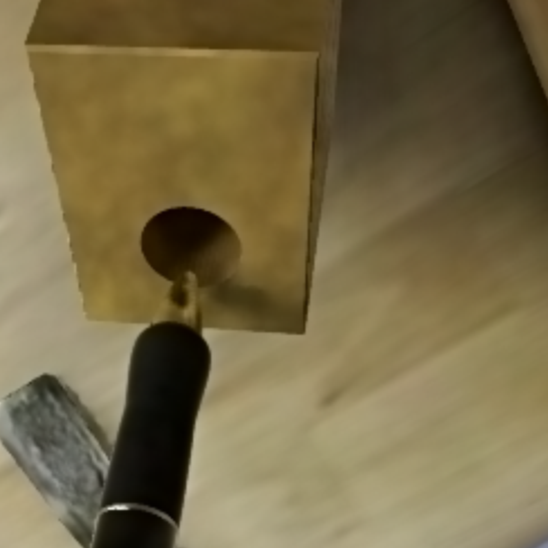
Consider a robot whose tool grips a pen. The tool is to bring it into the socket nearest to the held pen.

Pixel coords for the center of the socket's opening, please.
(191, 248)
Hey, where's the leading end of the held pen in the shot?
(187, 276)
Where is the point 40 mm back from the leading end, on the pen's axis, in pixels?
(145, 488)
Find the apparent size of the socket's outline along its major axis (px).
103 px
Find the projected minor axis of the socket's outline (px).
78 px
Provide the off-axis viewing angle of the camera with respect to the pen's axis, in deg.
46°
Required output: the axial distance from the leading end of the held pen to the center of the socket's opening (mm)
1 mm
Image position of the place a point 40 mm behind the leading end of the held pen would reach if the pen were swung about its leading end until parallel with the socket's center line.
(144, 487)
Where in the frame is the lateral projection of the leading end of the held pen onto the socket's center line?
(190, 253)
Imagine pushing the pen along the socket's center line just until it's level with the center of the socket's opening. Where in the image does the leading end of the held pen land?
(188, 272)
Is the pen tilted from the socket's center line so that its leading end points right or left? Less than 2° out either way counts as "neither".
neither
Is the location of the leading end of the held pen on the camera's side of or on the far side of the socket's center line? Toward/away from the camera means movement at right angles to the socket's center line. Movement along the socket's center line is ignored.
Far side
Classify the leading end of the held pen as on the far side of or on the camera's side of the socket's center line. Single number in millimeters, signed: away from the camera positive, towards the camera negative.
5
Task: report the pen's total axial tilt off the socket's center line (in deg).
0°
